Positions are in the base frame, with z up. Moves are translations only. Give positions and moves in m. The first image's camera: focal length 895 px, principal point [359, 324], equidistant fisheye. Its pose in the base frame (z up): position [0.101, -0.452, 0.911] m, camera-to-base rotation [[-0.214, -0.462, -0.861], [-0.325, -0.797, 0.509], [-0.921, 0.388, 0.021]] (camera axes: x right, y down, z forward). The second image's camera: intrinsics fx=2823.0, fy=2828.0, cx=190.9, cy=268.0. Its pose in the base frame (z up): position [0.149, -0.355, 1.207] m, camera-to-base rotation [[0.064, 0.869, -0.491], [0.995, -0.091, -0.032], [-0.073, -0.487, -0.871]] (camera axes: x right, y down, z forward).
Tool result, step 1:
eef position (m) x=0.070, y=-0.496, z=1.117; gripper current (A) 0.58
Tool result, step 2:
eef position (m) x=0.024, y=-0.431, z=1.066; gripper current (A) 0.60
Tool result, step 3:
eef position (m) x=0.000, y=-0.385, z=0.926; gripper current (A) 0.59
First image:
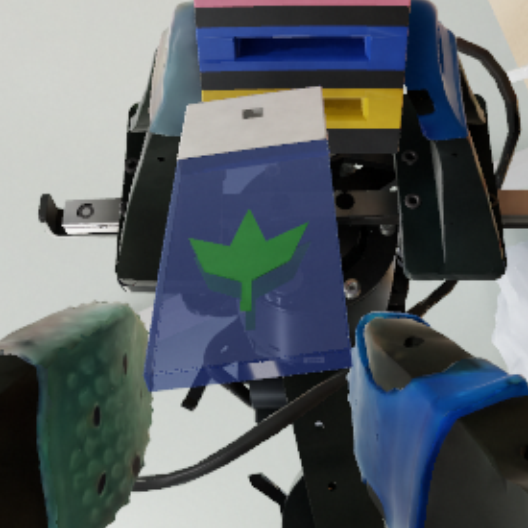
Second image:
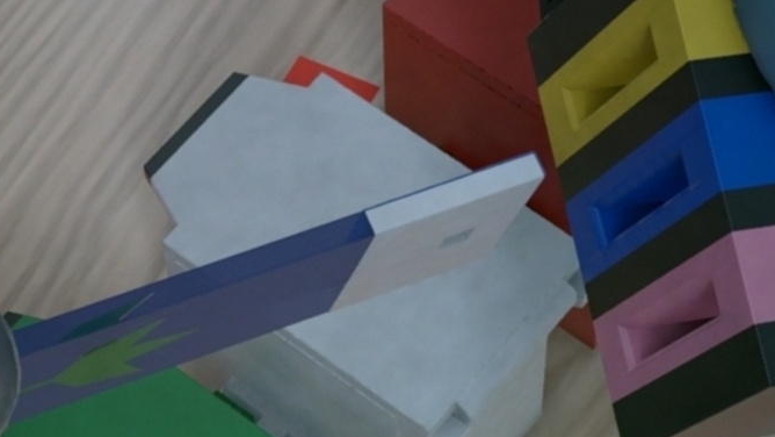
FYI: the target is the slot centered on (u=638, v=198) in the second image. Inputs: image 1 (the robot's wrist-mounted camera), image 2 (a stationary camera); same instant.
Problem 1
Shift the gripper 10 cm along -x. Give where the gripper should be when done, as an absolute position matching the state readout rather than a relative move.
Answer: x=-0.100, y=-0.385, z=0.926

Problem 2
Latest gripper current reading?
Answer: 0.59 A

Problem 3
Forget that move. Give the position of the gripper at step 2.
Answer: x=0.024, y=-0.431, z=1.066
